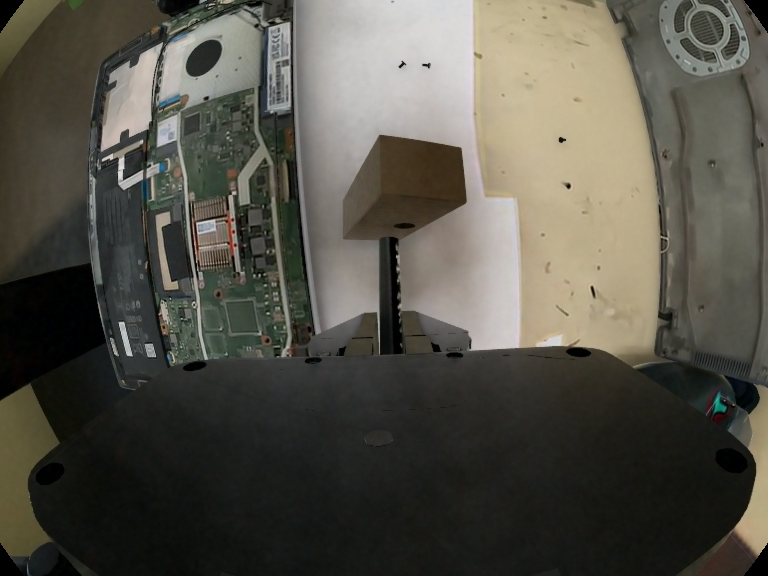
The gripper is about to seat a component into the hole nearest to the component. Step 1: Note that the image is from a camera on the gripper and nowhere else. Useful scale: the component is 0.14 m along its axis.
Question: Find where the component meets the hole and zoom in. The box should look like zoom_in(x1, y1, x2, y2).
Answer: zoom_in(330, 200, 440, 310)
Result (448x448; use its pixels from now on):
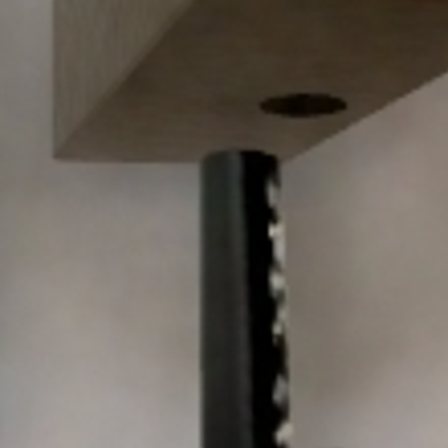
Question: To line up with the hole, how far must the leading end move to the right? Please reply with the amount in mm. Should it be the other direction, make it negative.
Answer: 7.5
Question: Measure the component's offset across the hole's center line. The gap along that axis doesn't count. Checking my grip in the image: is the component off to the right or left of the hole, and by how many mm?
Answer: Left, 7.5 mm
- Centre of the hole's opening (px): (304,105)
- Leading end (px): (240,162)
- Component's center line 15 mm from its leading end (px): (244,290)
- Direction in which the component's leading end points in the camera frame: [-0.03, -0.99, 0.13]
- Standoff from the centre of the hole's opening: 6.1 mm
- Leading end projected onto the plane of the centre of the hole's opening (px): (238,110)
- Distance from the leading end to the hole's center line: 7.6 mm
